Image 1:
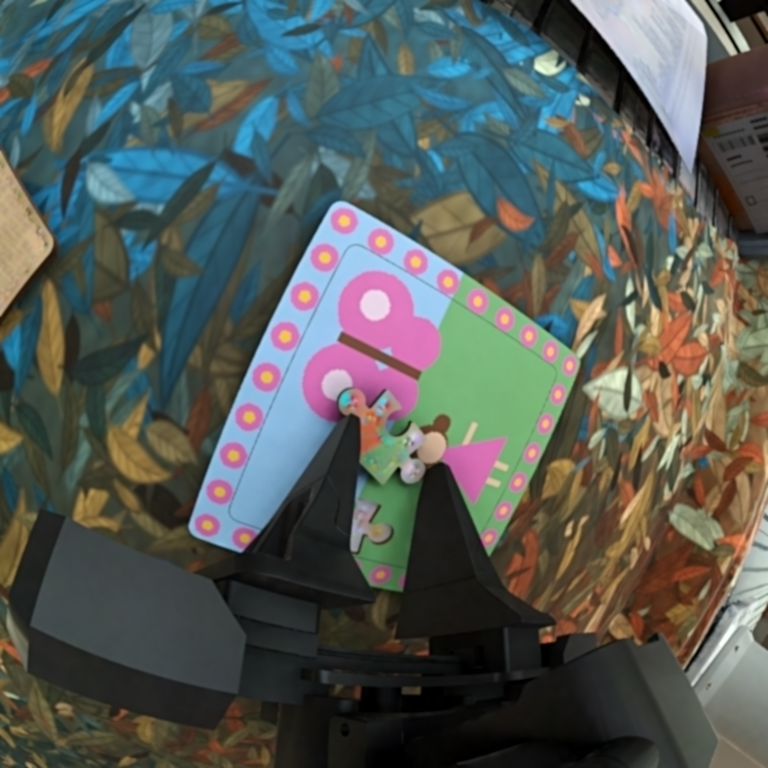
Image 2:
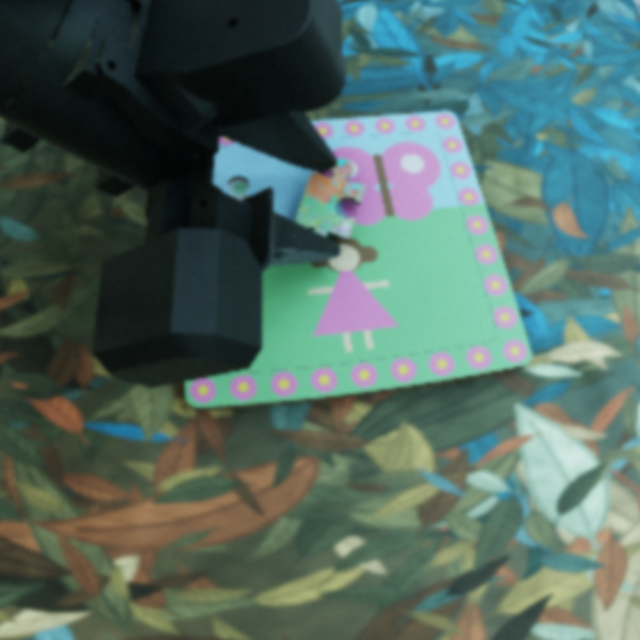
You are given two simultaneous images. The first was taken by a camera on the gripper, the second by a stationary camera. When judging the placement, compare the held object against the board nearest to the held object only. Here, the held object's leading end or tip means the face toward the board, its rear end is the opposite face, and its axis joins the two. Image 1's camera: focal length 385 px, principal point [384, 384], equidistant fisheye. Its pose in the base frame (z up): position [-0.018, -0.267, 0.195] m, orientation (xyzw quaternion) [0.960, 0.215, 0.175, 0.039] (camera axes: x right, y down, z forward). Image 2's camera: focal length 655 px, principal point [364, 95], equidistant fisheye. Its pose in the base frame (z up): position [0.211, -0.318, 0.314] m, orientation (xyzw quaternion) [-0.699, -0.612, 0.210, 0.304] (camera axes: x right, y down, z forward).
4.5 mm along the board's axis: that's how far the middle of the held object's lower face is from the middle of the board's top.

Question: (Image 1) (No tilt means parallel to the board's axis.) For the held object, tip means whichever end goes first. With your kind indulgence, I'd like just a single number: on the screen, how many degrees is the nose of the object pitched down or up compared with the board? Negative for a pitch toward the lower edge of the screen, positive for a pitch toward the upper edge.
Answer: +3.8°
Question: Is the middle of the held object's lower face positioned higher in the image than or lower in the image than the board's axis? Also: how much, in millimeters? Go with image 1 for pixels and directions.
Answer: Higher, 4 mm
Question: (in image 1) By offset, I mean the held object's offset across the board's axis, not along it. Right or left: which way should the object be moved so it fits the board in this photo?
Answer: right
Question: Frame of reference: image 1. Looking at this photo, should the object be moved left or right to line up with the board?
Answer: It should be moved right.
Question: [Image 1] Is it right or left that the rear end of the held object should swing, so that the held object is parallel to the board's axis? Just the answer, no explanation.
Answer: Left
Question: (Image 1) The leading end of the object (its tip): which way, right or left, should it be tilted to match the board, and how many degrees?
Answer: Right, 4.9°
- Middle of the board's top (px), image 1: [413, 440]
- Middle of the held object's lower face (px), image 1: [382, 437]
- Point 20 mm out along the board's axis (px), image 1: [434, 455]
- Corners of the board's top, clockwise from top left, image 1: [336, 196], [582, 359], [462, 600], [185, 533]
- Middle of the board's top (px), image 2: [340, 240]
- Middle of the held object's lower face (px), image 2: [329, 207]
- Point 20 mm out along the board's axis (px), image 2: [343, 217]
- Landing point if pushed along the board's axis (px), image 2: [329, 212]
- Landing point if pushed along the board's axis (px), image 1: [379, 434]
